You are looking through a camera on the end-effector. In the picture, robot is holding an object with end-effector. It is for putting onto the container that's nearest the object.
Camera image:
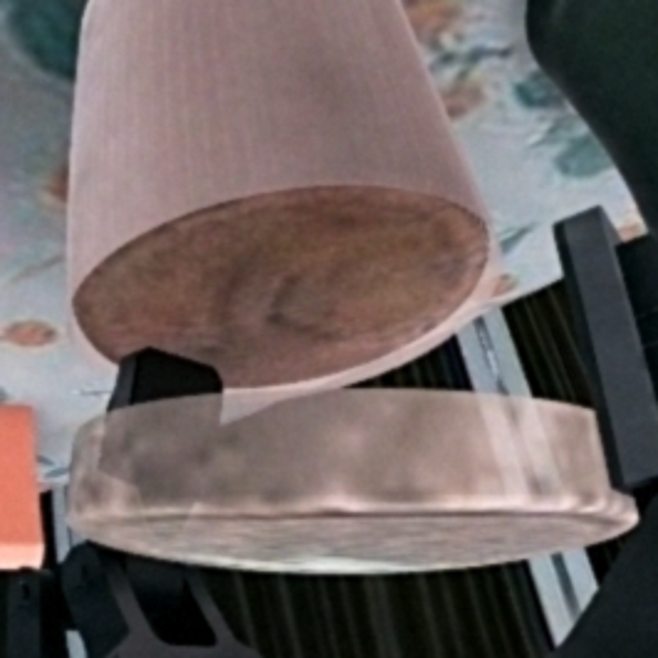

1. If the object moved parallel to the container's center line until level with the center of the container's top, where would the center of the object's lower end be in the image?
(307, 284)
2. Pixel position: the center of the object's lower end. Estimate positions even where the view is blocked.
(352, 475)
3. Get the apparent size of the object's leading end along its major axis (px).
554 px
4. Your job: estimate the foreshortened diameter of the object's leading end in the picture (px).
128 px
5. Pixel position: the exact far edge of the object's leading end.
(358, 516)
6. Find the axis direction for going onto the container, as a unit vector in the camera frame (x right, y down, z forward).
[-0.26, -0.78, 0.57]
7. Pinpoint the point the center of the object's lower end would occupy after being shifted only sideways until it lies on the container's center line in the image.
(327, 491)
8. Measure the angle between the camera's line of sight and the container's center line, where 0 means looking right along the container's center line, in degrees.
63°
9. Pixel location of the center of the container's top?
(288, 309)
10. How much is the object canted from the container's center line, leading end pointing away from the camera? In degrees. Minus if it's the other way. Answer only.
-1
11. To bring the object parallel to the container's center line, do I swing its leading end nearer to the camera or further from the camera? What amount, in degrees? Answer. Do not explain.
Further, 1°
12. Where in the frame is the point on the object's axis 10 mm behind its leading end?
(353, 540)
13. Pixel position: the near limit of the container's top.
(259, 184)
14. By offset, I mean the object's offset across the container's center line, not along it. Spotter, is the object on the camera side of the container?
Yes
